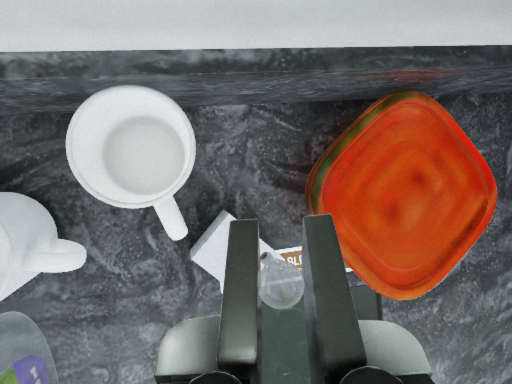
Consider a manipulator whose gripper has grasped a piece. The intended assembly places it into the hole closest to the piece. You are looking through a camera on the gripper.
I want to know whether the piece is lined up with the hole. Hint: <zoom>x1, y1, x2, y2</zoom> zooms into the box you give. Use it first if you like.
<zoom>230, 200, 330, 300</zoom>
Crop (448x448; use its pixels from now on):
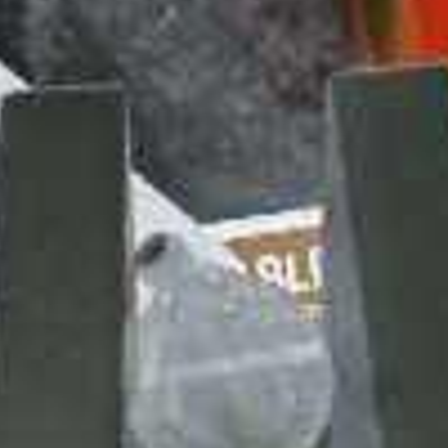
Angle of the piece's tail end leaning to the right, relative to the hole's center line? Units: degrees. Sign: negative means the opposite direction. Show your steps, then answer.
Leading end at [189, 286]
50 mm back along its center line: [192, 293]
If it were straight, that would be at [279, 364]
The difference has a component of 81.3 px to the left
At about 6.67 px/mm, that's 81.3 / 6.67 = 12.2 mm
Its tail end leans asin(12.2 / 50) = 14° that way, so its leading end points to the right
Answer: -14
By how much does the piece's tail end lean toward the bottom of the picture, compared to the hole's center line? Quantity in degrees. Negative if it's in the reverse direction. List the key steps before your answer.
Leading end at [189, 286]
50 mm back along its center line: [192, 293]
If it were straight, that would be at [279, 364]
The difference has a component of 71.4 px toward the top of the picture
At about 6.88 px/mm, that's 71.4 / 6.88 = 10.4 mm
Its tail end leans asin(10.4 / 50) = 12° that way, so its leading end points toward the bottom of the picture
Answer: -12
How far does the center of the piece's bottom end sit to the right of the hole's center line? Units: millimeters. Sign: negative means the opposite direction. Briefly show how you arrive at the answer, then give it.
Leading end at [189, 286], hole at [163, 261]
Gap along the axis ≈ 19.6 mm
Pushed straight in, it lands at [162, 262]
Its miss has a component of 0.4 px to the left
Scale that way ≈ 5.19 px/mm
Offset = 0.4 / 5.19 = 0.1 mm
Answer: -0.1
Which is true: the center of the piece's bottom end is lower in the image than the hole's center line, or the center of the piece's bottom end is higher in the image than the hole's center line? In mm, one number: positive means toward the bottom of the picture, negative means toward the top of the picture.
+0.2
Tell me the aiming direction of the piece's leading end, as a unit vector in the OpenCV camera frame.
[0.04, 0.18, 0.98]
